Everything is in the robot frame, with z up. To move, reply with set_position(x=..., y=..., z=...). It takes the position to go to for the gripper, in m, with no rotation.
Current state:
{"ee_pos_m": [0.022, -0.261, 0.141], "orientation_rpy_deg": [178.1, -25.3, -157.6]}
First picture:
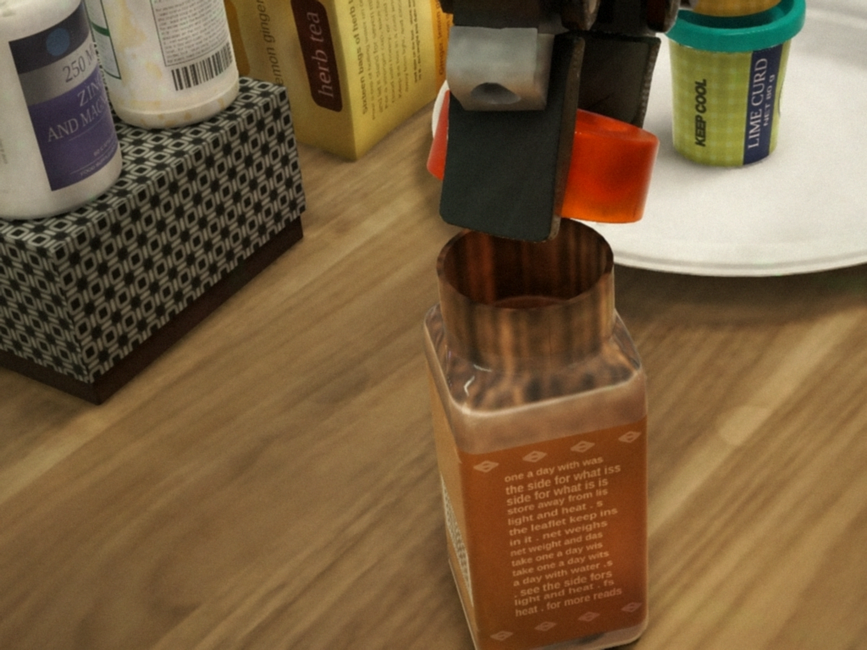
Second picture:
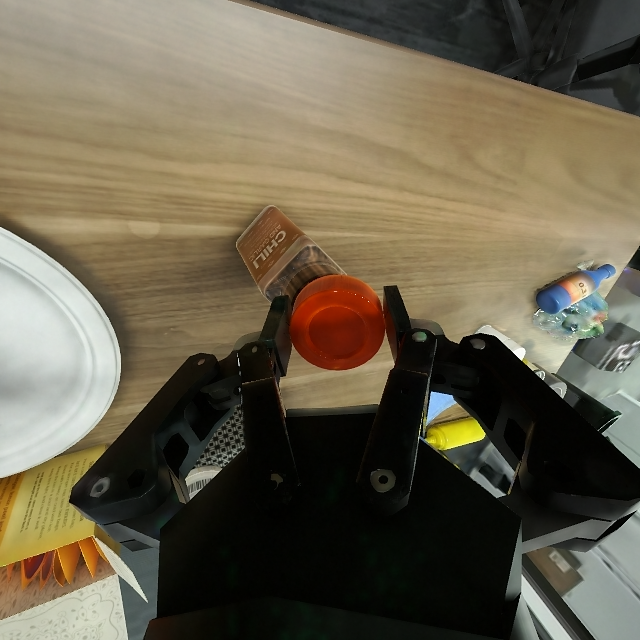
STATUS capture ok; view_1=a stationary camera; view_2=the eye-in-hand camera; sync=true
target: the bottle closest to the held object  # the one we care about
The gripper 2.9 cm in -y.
set_position(x=0.022, y=-0.290, z=0.141)
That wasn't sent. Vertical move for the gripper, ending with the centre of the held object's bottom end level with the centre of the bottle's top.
set_position(x=0.022, y=-0.261, z=0.123)
